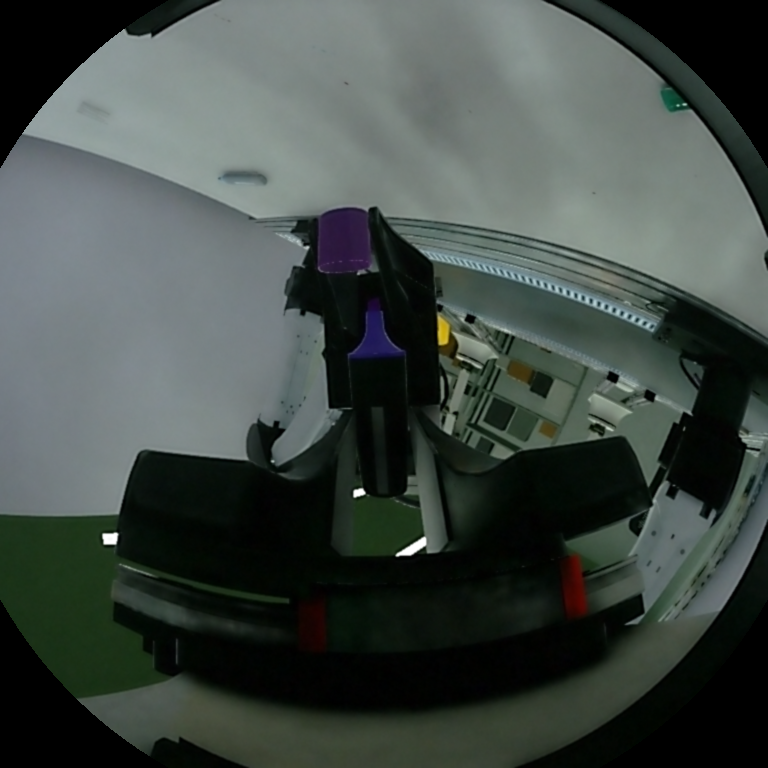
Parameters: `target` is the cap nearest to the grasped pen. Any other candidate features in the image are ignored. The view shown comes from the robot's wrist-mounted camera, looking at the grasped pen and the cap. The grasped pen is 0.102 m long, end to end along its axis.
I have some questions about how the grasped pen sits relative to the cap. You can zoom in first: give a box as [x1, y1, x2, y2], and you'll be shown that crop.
[280, 210, 470, 400]
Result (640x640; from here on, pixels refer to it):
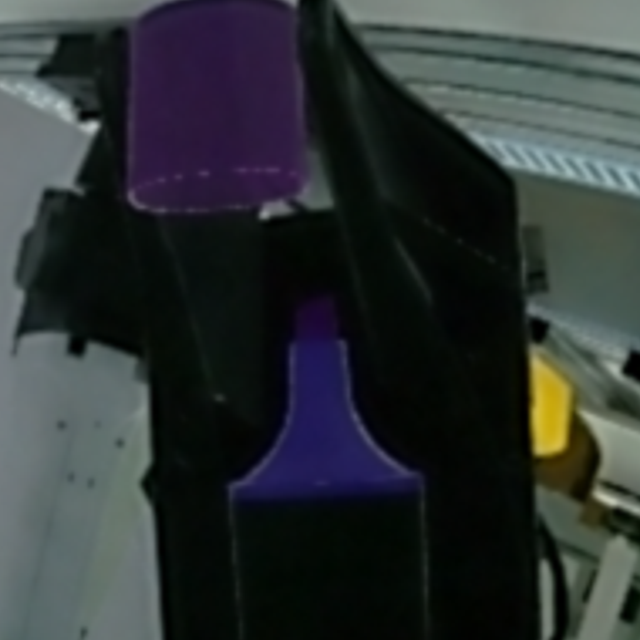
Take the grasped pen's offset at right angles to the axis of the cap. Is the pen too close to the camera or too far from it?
Too close
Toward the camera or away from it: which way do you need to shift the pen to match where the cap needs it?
Away
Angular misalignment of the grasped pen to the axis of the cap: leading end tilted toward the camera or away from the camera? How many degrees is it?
8° toward
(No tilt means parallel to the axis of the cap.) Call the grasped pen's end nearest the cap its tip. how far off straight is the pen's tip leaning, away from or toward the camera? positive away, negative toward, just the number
-8°
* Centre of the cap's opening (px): (218, 191)
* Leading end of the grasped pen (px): (315, 295)
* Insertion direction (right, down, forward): [-0.05, -1.00, -0.03]
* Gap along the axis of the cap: 1.8 cm
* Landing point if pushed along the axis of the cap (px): (310, 178)
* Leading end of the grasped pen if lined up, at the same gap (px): (221, 306)
